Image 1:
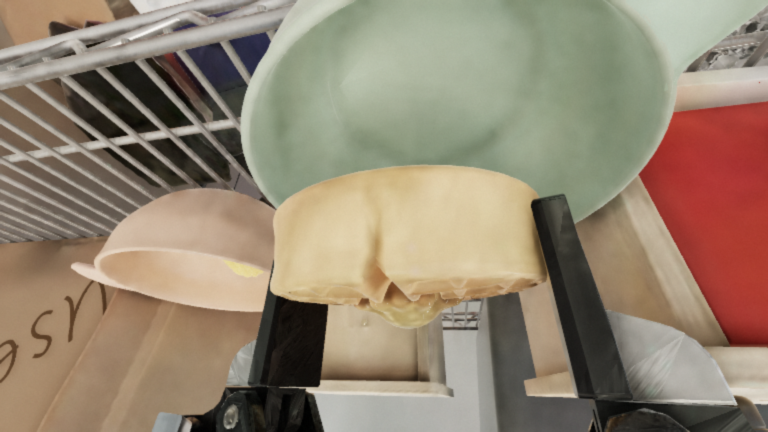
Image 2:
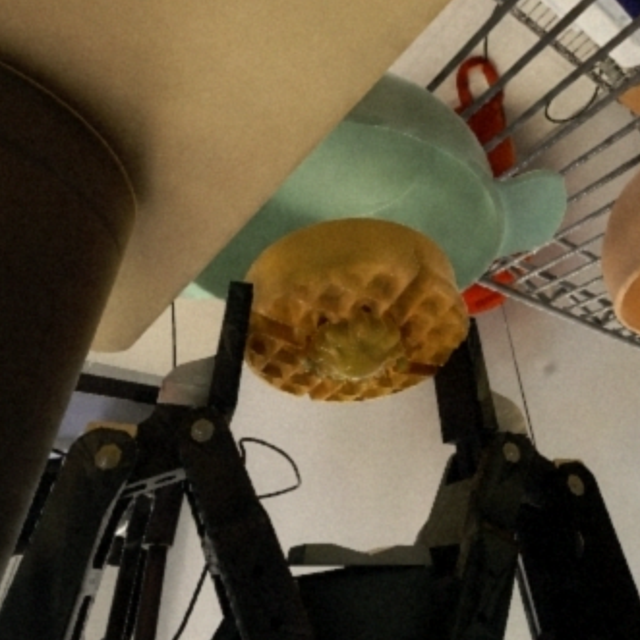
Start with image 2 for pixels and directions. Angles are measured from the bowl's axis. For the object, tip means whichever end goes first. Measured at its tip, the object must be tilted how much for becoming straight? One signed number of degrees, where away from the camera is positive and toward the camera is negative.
-12°

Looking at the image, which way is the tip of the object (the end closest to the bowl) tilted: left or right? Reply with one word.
left

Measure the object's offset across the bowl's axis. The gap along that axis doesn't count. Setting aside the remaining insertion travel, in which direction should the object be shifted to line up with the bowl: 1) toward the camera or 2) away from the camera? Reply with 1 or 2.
1

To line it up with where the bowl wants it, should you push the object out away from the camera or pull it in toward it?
Pull in

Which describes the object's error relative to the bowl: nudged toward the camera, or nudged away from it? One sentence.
It's nudged away from the camera.

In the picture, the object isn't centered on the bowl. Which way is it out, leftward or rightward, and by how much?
Rightward, 7 mm
